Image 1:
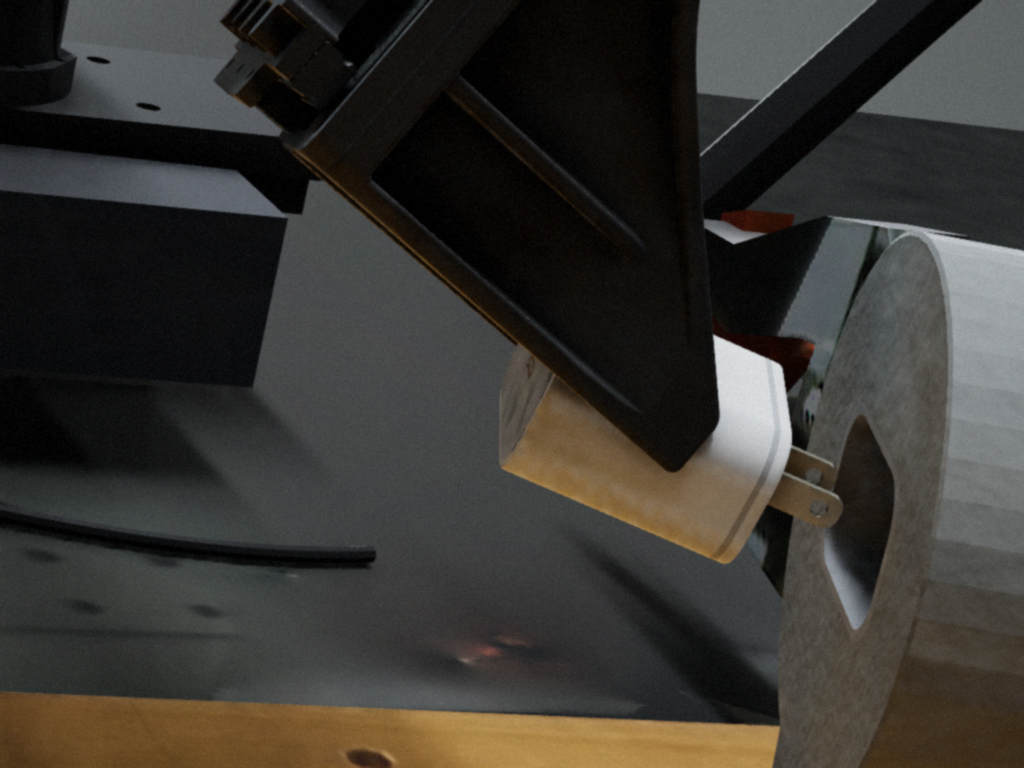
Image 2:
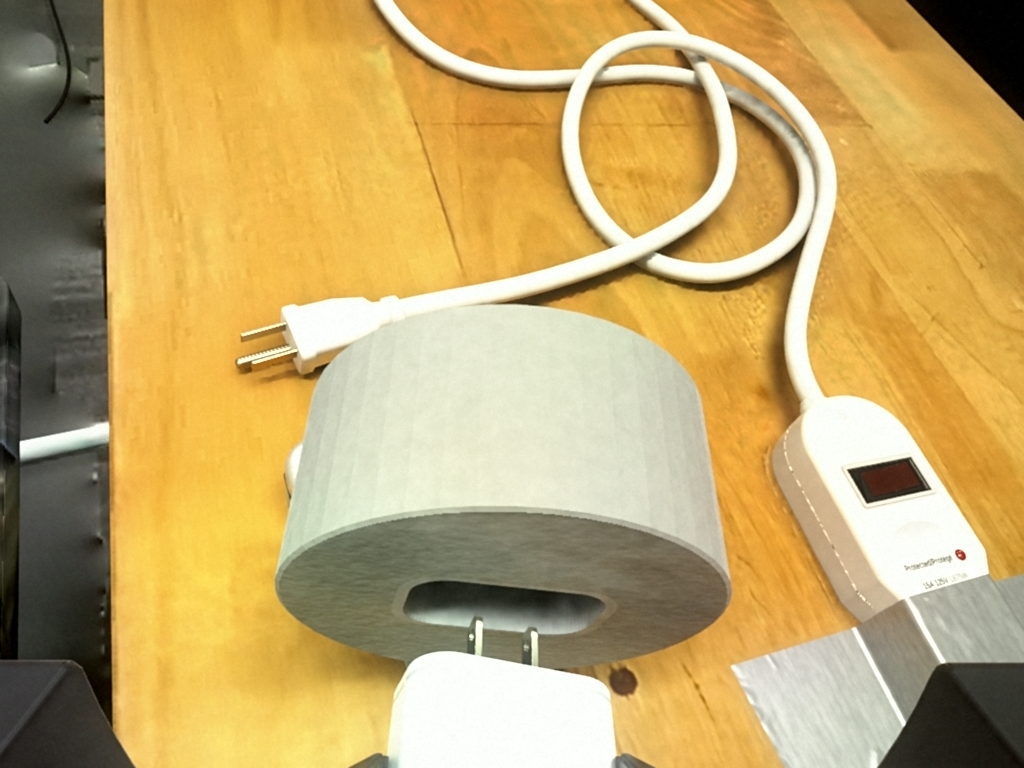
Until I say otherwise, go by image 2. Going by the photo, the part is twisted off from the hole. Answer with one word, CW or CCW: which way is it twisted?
CW
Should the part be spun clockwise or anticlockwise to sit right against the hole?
anticlockwise
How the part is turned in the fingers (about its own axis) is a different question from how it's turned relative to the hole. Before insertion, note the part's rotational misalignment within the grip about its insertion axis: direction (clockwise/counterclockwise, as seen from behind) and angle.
Clockwise, 19°
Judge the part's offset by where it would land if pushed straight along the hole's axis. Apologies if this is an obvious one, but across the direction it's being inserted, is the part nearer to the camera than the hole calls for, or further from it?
nearer
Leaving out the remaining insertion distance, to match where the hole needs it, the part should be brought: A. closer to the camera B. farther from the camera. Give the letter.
B
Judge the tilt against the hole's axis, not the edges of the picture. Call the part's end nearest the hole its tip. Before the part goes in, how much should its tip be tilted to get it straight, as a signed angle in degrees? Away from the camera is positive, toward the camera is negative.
-13°
